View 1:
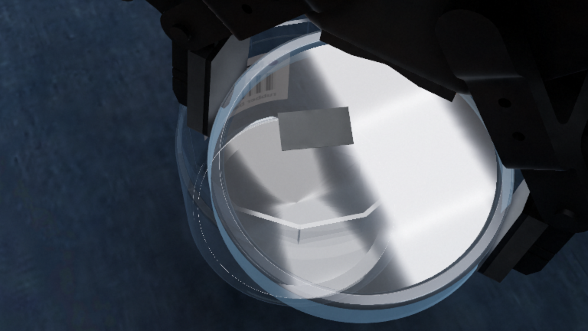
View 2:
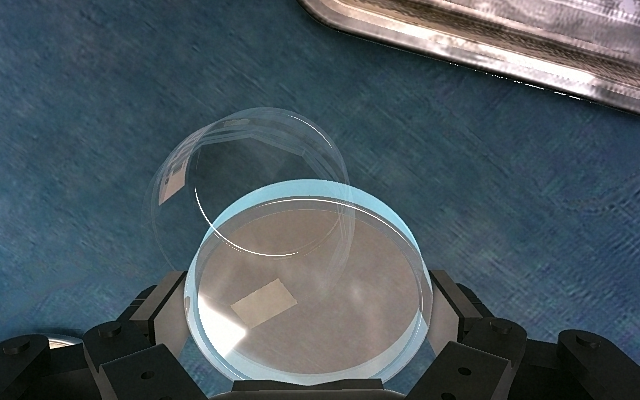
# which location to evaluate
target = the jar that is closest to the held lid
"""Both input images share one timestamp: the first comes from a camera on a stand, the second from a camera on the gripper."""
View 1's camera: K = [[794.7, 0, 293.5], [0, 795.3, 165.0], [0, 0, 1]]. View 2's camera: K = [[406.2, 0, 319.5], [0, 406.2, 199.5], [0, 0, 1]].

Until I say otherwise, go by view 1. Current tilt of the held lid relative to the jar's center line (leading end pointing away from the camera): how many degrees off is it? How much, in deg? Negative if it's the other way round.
5

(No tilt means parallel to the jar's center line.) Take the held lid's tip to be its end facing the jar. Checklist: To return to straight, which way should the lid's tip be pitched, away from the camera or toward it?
The tip should be pitched 5° toward the camera.

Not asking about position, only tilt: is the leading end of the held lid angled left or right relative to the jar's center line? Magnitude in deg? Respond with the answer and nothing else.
Right, 1°

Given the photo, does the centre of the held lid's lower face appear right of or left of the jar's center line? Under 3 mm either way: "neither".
Right

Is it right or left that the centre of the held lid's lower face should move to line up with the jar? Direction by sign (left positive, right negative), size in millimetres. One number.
18.1

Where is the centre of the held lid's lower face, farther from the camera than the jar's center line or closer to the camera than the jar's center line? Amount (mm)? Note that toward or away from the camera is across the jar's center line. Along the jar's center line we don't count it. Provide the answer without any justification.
Closer, 23.2 mm

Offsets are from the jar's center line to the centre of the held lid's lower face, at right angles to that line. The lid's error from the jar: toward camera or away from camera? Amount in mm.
Toward camera, 23.2 mm.
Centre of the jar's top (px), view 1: (304, 115)
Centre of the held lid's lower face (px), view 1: (356, 177)
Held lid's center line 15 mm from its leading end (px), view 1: (361, 156)
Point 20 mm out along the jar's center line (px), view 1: (307, 79)
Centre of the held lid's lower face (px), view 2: (309, 287)
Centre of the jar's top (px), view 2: (245, 235)
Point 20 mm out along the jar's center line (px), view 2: (233, 258)
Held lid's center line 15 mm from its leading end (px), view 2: (308, 313)
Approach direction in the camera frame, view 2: [0.02, -0.30, 0.95]
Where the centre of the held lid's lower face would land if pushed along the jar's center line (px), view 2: (310, 275)
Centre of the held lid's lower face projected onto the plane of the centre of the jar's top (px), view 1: (353, 191)
